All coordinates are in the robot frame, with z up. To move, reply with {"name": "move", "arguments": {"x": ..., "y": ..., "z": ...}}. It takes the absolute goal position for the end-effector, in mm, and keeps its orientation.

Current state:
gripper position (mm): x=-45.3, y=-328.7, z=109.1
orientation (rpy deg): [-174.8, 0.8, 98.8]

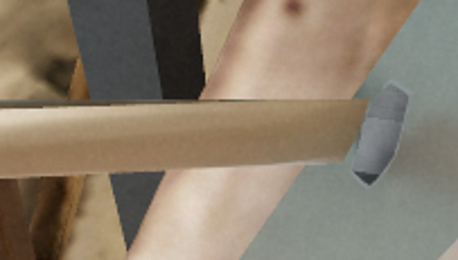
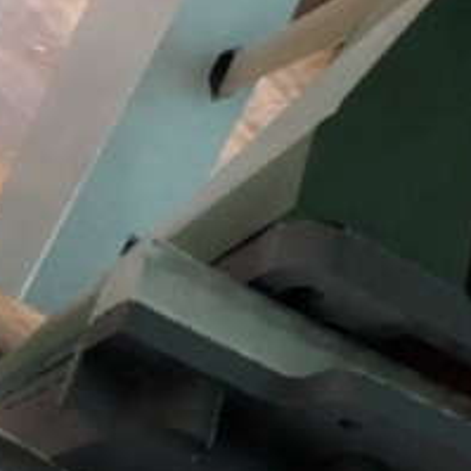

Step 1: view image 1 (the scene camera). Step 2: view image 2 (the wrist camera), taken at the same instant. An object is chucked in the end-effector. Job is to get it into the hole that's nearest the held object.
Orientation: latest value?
[-174.8, 0.8, 98.8]
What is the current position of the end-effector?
x=-45.3, y=-328.7, z=109.1
